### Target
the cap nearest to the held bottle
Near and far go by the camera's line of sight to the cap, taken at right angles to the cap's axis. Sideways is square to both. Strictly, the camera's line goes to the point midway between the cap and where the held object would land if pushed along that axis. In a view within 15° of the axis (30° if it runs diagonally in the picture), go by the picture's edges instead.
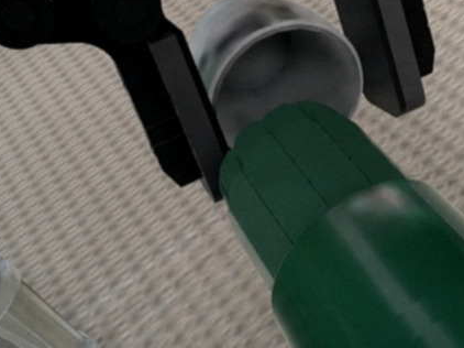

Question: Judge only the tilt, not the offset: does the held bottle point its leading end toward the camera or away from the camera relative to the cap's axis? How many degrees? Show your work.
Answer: If it were straight, the held bottle would be seen about 38° from end-on
It's seen about 47° from end-on
Its tail end leans 47 - 38 = 9° away from the camera, so its leading end points toward the camera
So: 9° toward
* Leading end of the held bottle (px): (284, 159)
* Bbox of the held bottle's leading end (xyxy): [216, 99, 345, 215]
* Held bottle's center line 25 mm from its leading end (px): (344, 238)
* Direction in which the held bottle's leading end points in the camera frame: [-0.48, -0.51, 0.71]
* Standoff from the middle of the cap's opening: 17.2 mm
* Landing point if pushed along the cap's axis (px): (256, 121)
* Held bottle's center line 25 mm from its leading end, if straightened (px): (334, 228)
